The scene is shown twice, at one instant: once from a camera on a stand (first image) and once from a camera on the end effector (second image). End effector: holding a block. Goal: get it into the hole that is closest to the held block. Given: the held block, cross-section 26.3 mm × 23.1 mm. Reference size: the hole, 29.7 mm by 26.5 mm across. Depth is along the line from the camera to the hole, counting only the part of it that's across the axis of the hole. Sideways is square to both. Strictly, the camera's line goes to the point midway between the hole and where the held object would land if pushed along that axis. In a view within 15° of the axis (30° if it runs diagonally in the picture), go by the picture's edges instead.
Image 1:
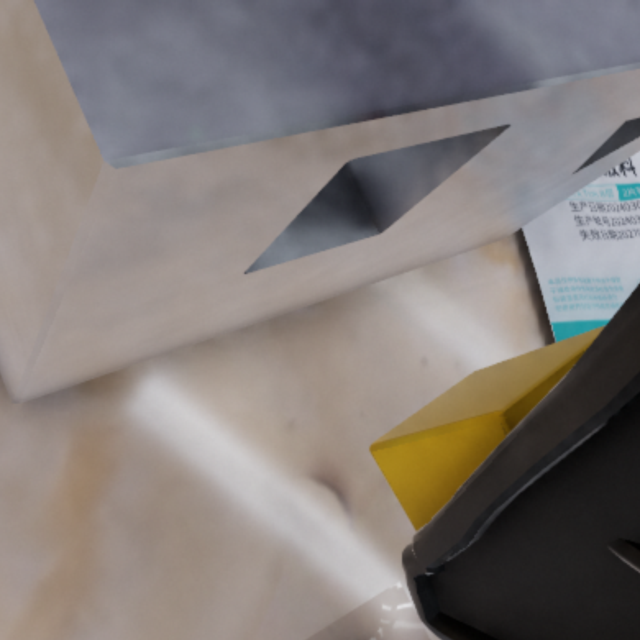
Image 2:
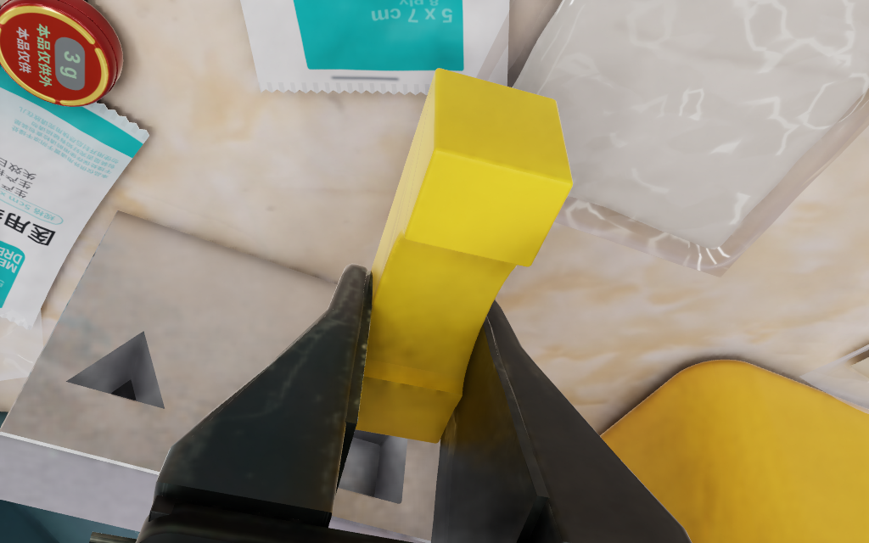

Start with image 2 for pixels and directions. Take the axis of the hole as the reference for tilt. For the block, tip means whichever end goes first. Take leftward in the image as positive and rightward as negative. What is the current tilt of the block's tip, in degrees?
-8°
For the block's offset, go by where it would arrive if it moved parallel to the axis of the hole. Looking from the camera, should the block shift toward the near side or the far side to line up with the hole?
Far side
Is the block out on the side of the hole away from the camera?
No
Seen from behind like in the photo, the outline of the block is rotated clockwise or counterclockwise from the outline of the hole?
counterclockwise
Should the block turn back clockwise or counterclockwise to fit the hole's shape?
clockwise
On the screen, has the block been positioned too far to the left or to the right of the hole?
It has been positioned too far to the left.
